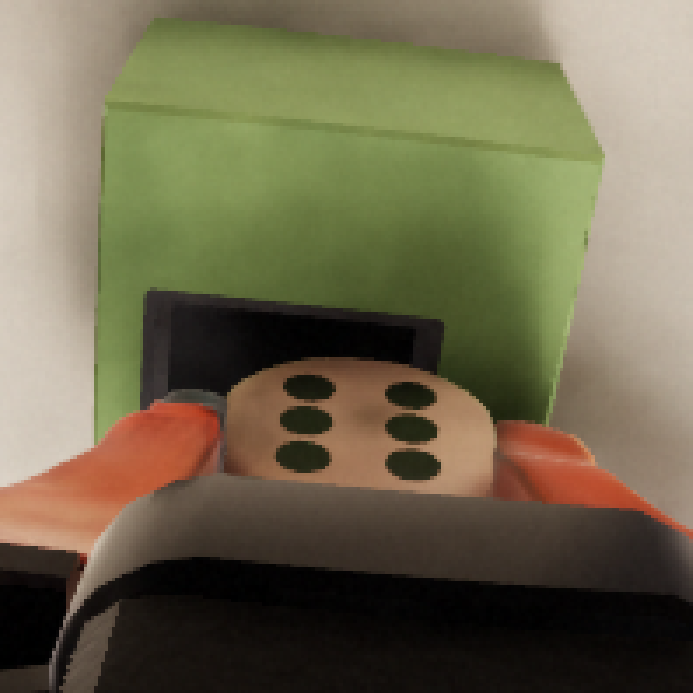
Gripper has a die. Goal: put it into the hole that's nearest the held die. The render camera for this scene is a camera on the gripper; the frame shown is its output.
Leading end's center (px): [351, 464]
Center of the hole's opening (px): [281, 435]
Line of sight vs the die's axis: 34.7°
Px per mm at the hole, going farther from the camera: 7.5
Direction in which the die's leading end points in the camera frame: [0.02, -0.46, 0.89]
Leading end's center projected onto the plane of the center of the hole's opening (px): [351, 462]
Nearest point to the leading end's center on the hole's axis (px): [281, 437]
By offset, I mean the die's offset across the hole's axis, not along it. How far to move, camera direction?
3.1 mm toward the camera.
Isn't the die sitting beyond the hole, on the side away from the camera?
Yes
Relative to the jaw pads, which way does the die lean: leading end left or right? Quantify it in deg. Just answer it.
Left, 0.5°
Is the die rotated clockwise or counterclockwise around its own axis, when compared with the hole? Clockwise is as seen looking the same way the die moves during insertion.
Counterclockwise
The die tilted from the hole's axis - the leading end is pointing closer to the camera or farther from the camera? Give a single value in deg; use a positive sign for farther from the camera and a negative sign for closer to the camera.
-0.8
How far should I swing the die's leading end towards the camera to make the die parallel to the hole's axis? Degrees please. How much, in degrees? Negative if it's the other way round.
-0.8
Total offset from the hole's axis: 8.6 mm
